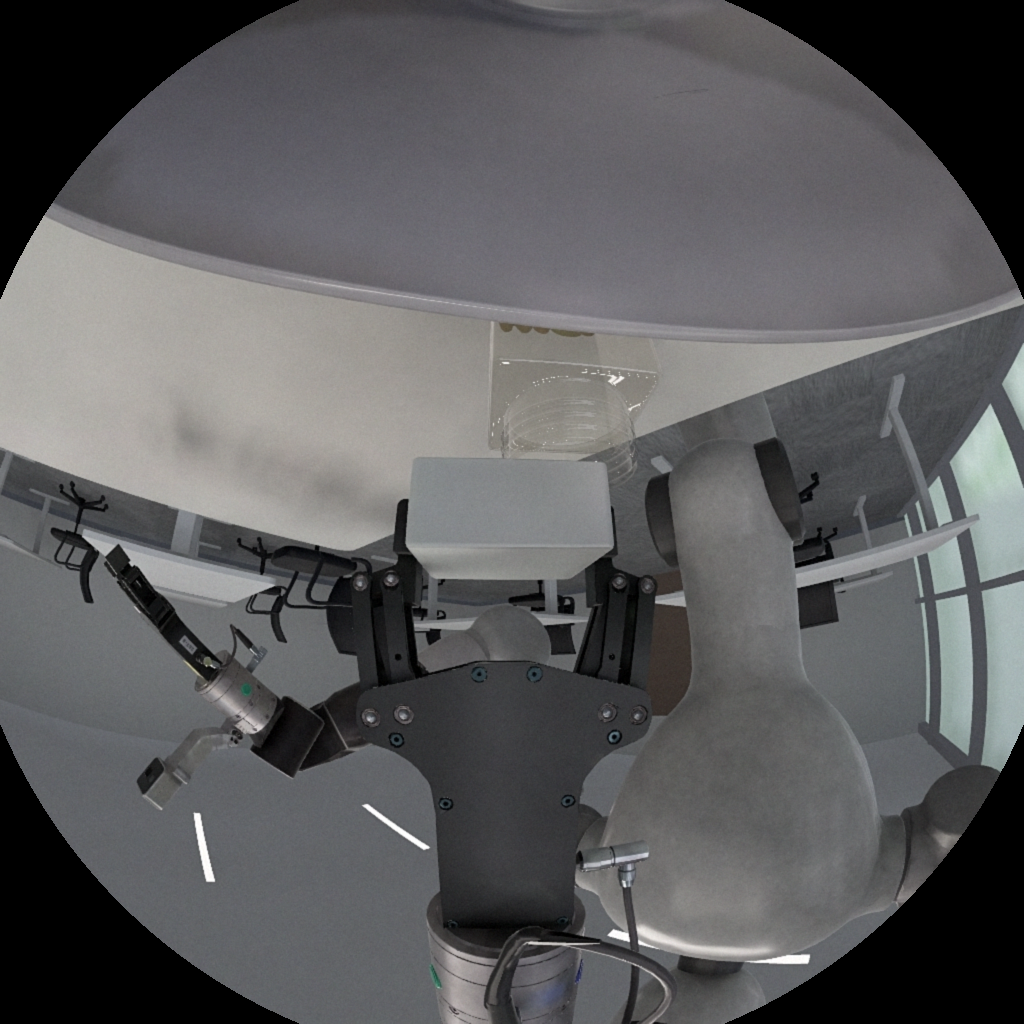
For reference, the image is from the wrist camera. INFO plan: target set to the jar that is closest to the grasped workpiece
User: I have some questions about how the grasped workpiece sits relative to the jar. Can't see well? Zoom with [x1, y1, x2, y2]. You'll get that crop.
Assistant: [320, 230, 760, 670]
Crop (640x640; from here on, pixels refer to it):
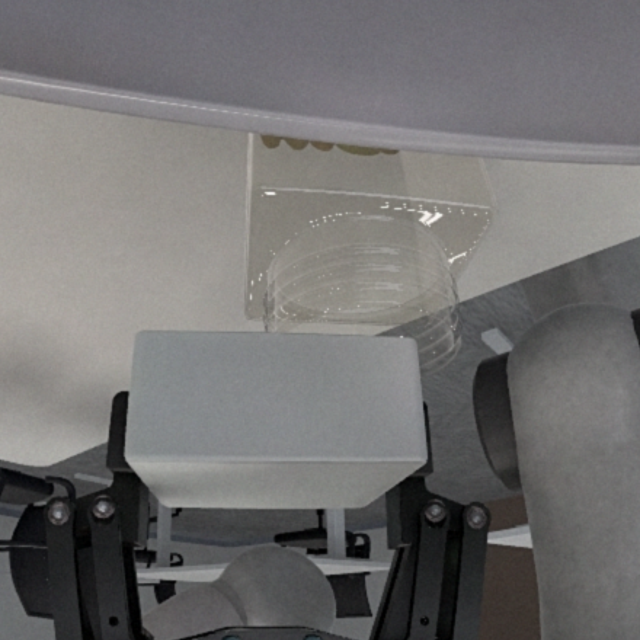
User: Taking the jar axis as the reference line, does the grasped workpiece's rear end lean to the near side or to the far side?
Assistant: far side
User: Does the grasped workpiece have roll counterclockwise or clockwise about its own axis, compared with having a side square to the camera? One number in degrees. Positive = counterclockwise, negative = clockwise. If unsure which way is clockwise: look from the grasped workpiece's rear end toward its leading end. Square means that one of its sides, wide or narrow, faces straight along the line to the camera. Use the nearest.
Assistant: -3
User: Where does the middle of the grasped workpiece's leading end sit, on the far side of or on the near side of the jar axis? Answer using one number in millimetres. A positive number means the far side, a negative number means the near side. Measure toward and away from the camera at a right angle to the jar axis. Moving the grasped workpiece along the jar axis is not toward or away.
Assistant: +6.6
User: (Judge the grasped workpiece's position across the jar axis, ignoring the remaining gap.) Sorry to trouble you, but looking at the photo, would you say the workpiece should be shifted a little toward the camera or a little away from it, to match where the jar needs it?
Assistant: toward
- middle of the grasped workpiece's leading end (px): (270,384)
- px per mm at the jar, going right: 4.3
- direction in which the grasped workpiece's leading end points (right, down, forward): [-0.01, -0.95, 0.32]
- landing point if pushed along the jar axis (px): (269,369)
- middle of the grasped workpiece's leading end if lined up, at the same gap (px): (366,369)
